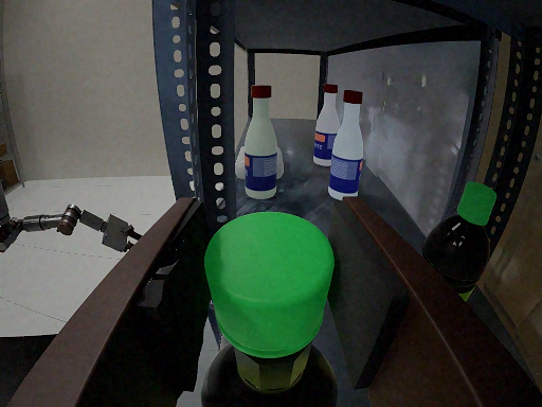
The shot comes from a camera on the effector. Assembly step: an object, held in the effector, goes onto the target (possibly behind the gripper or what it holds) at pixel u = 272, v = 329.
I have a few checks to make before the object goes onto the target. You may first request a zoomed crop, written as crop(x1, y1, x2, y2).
crop(150, 217, 340, 407)
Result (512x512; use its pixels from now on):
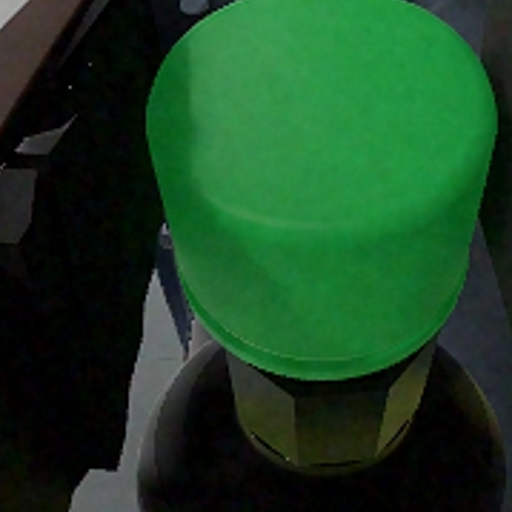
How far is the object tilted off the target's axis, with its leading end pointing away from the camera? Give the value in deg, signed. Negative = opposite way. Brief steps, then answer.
If it were straight, the object would be seen about 38° from end-on
It's seen about 31° from end-on
Its top leans 38 - 31 = 7° closer to the camera, so its leading end points farther from the camera
=> 7
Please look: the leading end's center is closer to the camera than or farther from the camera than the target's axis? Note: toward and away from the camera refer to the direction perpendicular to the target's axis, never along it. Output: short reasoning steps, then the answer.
Leading end at (322, 249), target at (329, 301)
Gap along the axis ≈ 6.7 mm
Pushed straight on, it lands at (321, 285)
Its miss has a component of 16.4 px farther from the camera
Scale that way ≈ 7.21 px/mm
Offset = 16.4 / 7.21 = 2.3 mm
=> farther
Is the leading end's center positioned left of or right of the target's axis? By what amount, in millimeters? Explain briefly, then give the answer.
Leading end at (322, 249), target at (329, 301)
Gap along the axis ≈ 6.7 mm
Pushed straight on, it lands at (321, 285)
Its miss has a component of 8.1 px left
Scale that way ≈ 9.03 px/mm
Offset = 8.1 / 9.03 = 0.9 mm
=> left, 0.9 mm
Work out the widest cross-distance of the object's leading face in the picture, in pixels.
286 px
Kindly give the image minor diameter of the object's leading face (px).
240 px
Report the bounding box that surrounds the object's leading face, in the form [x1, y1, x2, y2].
[180, 141, 464, 381]
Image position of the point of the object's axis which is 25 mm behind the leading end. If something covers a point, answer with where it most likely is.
(320, 87)
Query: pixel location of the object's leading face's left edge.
(181, 242)
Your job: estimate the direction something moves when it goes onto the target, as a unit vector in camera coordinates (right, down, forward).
[-0.02, 0.87, 0.49]
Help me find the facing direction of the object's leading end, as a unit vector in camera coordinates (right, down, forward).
[0.00, 0.81, 0.59]
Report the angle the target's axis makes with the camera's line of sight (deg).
33°
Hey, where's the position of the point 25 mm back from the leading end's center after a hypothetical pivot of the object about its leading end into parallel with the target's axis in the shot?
(326, 63)
